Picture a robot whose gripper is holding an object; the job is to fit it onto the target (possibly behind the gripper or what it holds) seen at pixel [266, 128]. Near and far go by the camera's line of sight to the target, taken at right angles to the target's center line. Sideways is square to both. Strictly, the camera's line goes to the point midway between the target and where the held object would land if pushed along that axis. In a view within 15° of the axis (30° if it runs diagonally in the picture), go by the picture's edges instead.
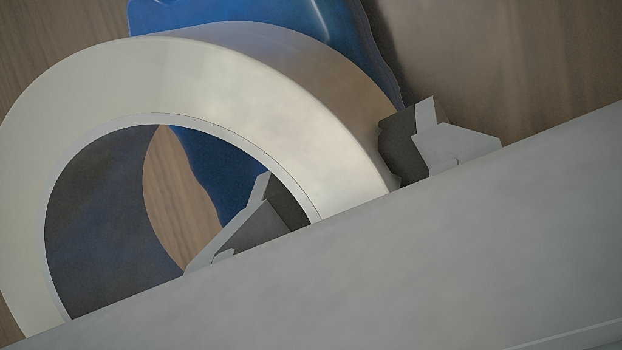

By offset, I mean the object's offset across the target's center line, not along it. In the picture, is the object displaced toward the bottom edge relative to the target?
Yes
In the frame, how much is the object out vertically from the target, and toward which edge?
17.2 mm, toward the bottom edge
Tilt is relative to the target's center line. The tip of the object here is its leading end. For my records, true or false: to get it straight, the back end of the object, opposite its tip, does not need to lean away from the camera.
False
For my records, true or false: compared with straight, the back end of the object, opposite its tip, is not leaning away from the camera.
True
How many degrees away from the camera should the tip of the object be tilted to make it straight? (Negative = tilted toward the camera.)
-8.8°
